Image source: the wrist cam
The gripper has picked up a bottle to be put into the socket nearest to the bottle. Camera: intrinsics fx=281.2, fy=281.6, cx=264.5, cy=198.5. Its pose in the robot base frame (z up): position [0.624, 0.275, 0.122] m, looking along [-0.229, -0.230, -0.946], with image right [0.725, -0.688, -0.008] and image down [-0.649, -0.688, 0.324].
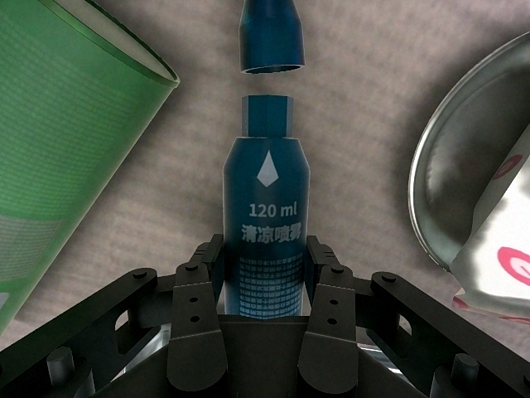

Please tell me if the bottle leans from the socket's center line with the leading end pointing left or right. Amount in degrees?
right, 5.6°
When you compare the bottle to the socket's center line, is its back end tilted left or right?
left
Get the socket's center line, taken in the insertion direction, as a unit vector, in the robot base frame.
[0.63, 0.78, 0.00]
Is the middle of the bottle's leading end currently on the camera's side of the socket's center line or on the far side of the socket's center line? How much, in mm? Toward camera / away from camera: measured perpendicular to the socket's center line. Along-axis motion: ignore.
Can't tell exactly from this view: somewhere between 15.0 mm to the camera's side and 3.0 mm to the far side. I'd look again from closer, or from another side.
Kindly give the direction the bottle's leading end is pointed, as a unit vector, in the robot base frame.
[0.70, 0.71, -0.09]
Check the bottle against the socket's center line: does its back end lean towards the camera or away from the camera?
towards
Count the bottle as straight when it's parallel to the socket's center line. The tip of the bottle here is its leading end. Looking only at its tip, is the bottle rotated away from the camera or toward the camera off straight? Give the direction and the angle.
Away from the camera, 5.2°
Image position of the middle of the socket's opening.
(272, 69)
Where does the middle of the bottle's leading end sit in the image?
(267, 97)
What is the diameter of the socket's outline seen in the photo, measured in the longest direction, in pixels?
55 px
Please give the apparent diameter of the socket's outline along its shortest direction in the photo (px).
6 px
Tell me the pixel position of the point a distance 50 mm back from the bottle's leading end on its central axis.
(265, 203)
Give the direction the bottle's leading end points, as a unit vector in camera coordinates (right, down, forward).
[0.02, -0.97, -0.24]
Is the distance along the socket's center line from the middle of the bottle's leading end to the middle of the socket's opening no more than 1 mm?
no
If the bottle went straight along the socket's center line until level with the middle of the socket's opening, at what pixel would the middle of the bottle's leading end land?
(265, 69)
